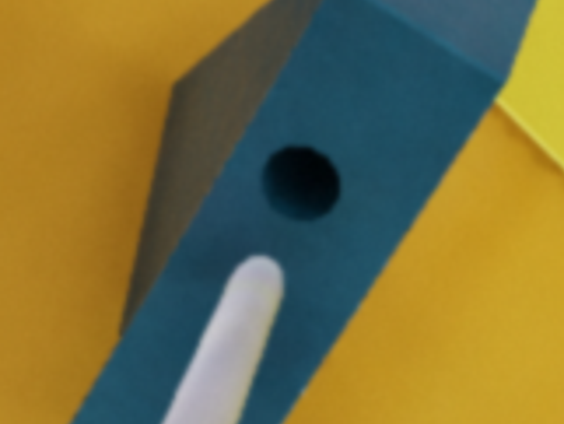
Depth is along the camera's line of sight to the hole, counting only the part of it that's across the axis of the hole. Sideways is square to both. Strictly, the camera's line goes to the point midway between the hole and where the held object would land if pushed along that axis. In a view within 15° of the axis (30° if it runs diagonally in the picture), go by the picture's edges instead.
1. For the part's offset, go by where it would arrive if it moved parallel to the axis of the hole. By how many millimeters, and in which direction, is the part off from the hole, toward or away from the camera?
8.9 mm away from the camera
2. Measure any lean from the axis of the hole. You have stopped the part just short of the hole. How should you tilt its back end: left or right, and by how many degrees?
Left, 3°
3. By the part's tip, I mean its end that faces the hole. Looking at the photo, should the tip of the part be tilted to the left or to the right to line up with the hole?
To the right.
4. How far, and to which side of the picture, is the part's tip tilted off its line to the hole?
3° to the left
